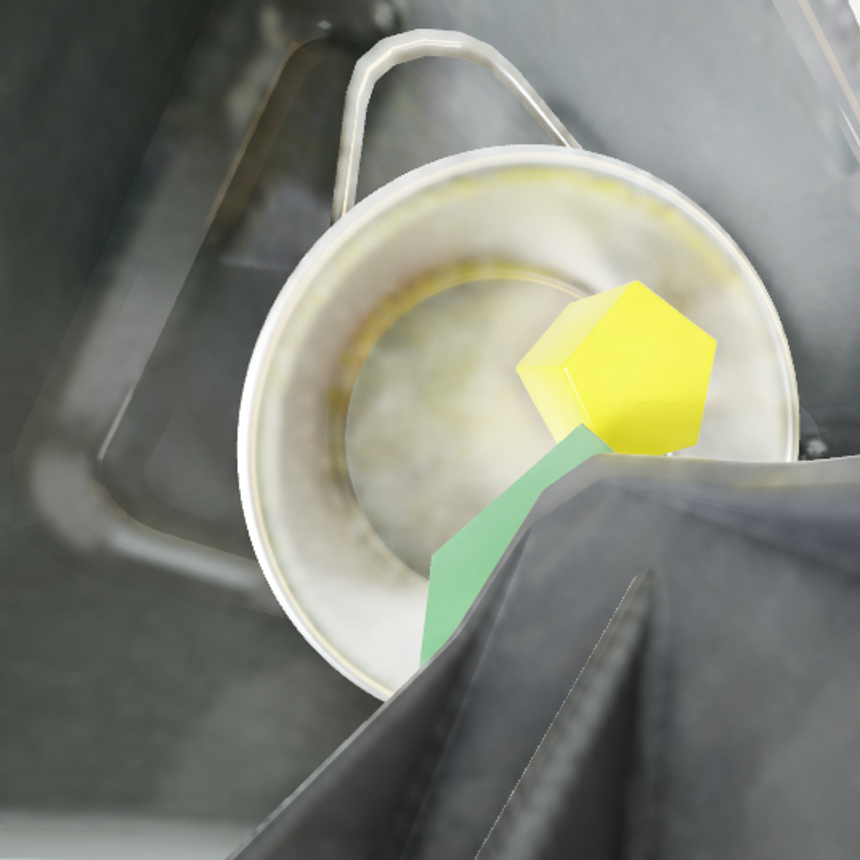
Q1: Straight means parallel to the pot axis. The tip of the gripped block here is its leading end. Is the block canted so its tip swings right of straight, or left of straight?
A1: Right
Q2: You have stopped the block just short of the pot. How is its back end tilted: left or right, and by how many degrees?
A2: Left, 7.9°
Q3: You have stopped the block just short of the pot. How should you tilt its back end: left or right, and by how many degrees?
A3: Right, 7.9°
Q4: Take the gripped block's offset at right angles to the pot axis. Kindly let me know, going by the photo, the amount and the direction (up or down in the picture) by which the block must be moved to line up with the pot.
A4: Up, 5 mm
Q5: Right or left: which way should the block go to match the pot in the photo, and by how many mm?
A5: Right, 11 mm
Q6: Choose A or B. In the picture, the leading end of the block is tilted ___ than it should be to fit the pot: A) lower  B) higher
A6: B
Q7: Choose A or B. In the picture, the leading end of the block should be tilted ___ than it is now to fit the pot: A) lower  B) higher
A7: A
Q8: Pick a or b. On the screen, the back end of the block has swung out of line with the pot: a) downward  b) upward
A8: a
